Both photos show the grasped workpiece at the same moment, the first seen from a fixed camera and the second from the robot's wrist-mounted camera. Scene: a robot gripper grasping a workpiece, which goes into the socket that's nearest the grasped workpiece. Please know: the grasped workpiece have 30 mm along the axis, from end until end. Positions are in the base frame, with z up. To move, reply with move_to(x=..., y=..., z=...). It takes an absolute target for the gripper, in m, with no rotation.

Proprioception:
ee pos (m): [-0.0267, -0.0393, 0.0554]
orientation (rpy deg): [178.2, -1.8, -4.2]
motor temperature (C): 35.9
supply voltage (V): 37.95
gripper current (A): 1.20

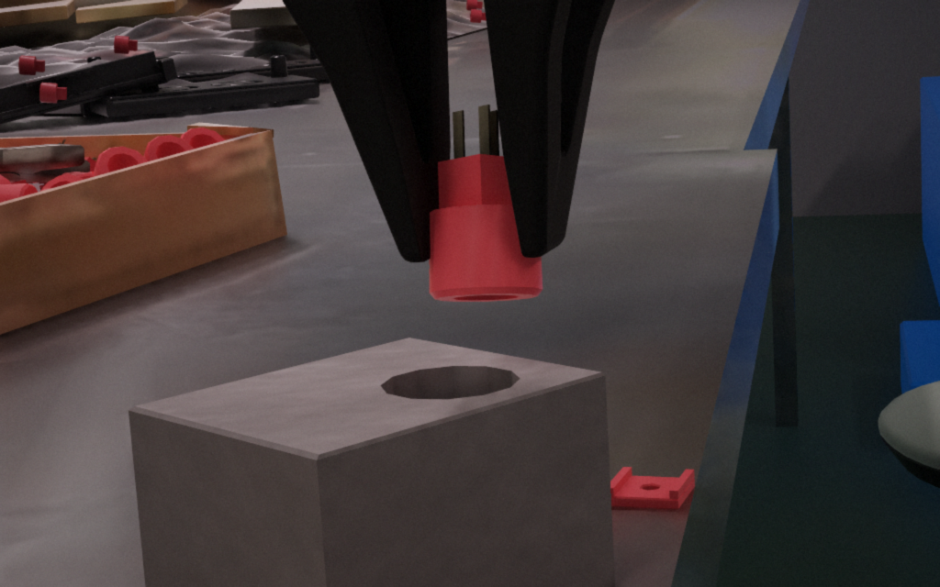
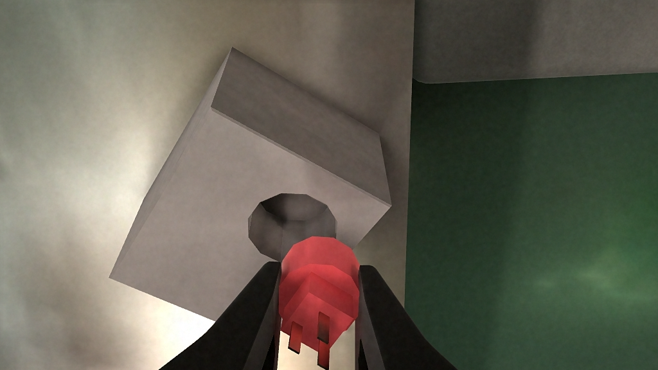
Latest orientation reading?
[178.2, -1.8, -4.2]
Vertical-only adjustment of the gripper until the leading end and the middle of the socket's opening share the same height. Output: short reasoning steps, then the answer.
Now at [-0.0267, -0.0393, 0.0554]
Move by [0.0000, 0.0000, -0.0136]
x: -0.0267 + 0.0000 = -0.0267
y: -0.0393 + 0.0000 = -0.0393
z: 0.0554 - 0.0136 = 0.0418
So: move_to(x=-0.0267, y=-0.0393, z=0.0418)
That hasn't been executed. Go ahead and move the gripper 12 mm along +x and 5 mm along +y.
move_to(x=-0.0147, y=-0.0343, z=0.0554)
